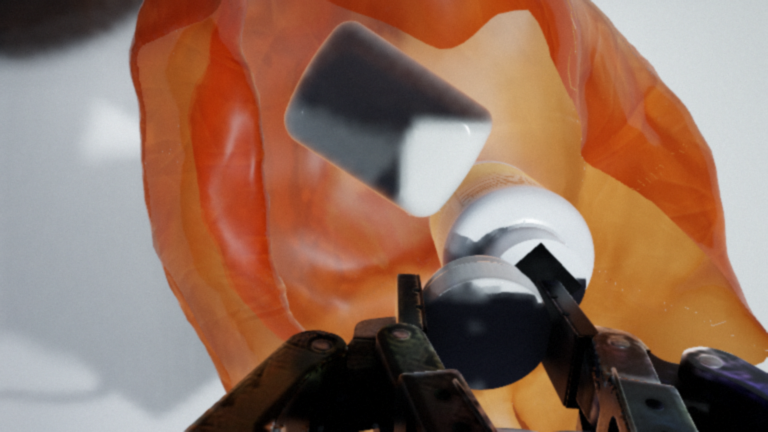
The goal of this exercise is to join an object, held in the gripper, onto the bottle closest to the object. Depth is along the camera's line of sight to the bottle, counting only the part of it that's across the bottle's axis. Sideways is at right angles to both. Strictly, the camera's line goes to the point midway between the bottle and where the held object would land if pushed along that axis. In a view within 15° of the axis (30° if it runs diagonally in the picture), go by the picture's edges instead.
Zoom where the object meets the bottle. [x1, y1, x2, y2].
[300, 62, 670, 432]
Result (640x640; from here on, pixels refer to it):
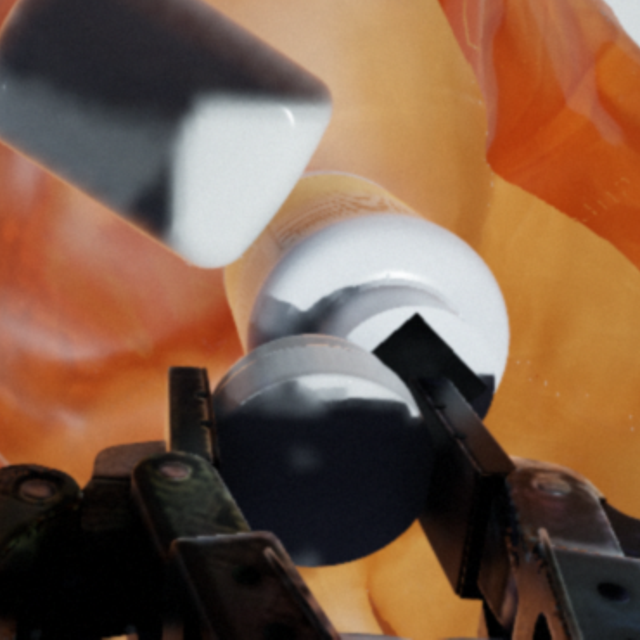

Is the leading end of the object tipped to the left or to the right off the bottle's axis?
right

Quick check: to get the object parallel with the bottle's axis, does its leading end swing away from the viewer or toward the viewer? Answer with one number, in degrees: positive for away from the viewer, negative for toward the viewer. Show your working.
If it were straight, the object would be seen about 26° from end-on
It's seen about 34° from end-on
Its tail end leans 34 - 26 = 8° away from the viewer, so its leading end points toward the viewer
So: 8

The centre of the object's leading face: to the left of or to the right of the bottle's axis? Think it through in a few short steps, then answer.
Leading end at (304,421), bottle at (409,387)
Gap along the axis ≈ 4.0 mm
Pushed straight on, it lands at (300,412)
Its miss has a component of 107.5 px to the left
Scale that way ≈ 5.35 px/mm
Offset = 107.5 / 5.35 = 20.1 mm
So: left

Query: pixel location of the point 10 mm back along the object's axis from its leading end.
(312,453)

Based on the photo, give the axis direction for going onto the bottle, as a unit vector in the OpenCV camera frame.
[0.00, -0.25, 0.97]

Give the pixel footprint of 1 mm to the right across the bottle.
5.4

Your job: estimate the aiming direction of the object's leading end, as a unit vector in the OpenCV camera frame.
[0.01, -0.40, 0.92]

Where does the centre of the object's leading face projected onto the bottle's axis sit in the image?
(415,395)

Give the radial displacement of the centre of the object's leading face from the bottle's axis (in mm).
20.9
